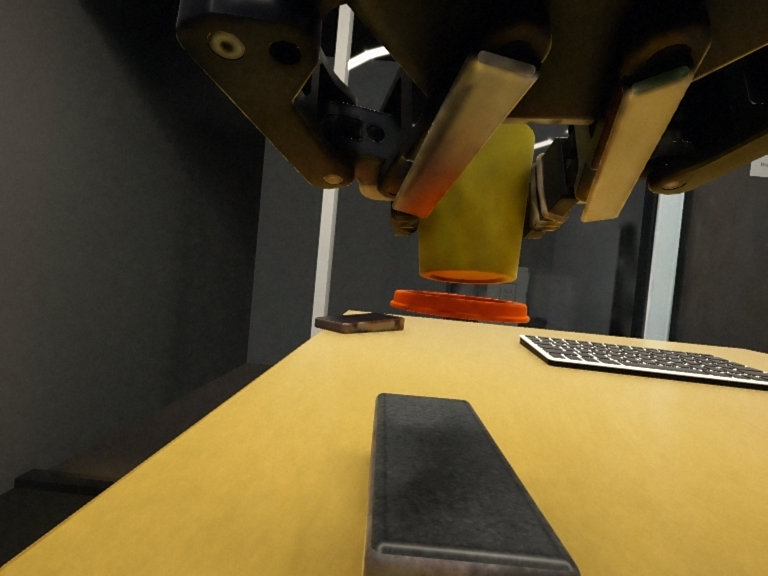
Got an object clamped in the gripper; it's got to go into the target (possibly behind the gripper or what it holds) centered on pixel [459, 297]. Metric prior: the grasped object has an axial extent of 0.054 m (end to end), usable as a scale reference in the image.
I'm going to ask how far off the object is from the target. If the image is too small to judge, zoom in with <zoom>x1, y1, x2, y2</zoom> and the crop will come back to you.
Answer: <zoom>350, 140, 580, 370</zoom>
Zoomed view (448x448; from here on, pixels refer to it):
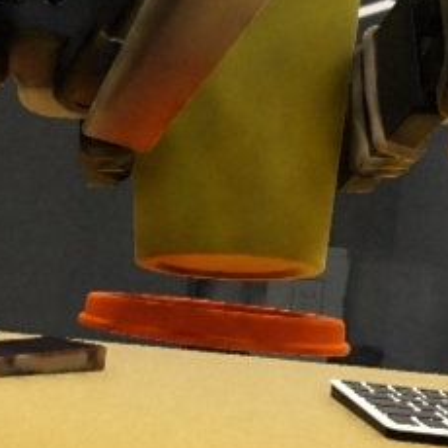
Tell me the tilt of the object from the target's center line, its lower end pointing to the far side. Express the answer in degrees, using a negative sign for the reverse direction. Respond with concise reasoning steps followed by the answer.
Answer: Lower end at (227, 268)
30 mm back along its center line: (235, 120)
If it were straight, that would be at (242, 115)
The difference has a component of 4.0 px to the far side
At about 1.0 px/mm, that's 4.0 / 1.0 = 4.0 mm
Its top leans asin(4.0 / 30) = 8° that way, so its lower end points to the near side
=> -8
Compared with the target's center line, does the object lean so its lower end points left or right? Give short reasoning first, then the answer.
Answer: Lower end at (227, 268)
30 mm back along its center line: (235, 120)
If it were straight, that would be at (242, 115)
The difference has a component of 6.8 px left
At about 5.18 px/mm, that's 6.8 / 5.18 = 1.3 mm
Its top leans asin(1.3 / 30) = 2° that way, so its lower end points right
=> right
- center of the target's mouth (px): (213, 306)
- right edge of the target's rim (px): (318, 317)
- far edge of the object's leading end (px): (225, 280)
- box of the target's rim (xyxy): [115, 295, 317, 318]
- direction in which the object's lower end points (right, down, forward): [-0.08, 0.99, -0.11]
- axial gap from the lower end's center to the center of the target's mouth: 7.5 mm
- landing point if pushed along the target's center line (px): (223, 307)
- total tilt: 8°
